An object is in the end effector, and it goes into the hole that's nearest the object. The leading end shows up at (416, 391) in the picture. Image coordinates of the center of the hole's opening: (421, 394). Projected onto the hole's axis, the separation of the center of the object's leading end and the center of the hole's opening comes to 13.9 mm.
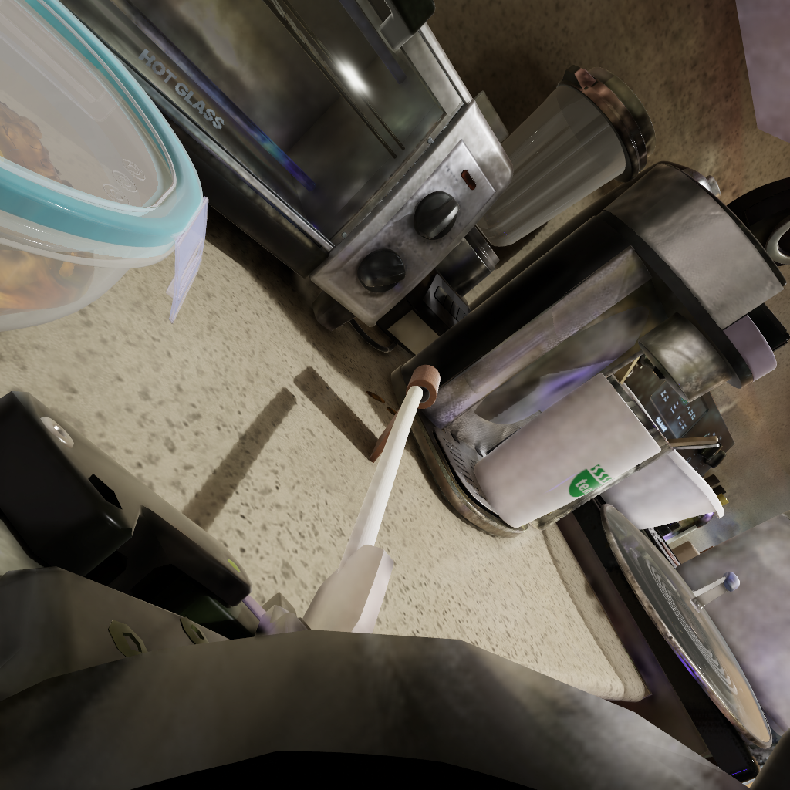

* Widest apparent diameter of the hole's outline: 16 px
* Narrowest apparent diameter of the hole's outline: 15 px
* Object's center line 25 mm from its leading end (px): (409, 405)
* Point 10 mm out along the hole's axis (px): (419, 399)
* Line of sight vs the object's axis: 21.9°
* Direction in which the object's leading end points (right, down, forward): [0.20, -0.34, 0.92]
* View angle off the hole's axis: 18.8°
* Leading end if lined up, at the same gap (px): (419, 400)
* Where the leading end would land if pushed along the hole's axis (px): (418, 385)

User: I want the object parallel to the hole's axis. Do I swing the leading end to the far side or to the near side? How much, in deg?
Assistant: 3.0° to the far side

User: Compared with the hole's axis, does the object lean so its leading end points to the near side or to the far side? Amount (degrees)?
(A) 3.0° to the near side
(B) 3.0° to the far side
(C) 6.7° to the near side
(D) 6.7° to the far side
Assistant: A

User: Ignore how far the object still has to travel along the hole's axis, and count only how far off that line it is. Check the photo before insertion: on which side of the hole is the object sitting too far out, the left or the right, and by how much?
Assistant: The left, 4 mm

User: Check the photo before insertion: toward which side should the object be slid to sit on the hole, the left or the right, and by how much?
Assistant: The right, 4 mm

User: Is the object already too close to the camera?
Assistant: Yes

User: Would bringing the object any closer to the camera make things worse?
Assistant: Yes

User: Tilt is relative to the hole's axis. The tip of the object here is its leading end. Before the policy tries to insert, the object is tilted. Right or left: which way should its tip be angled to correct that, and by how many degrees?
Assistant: Left, 2.7 degrees
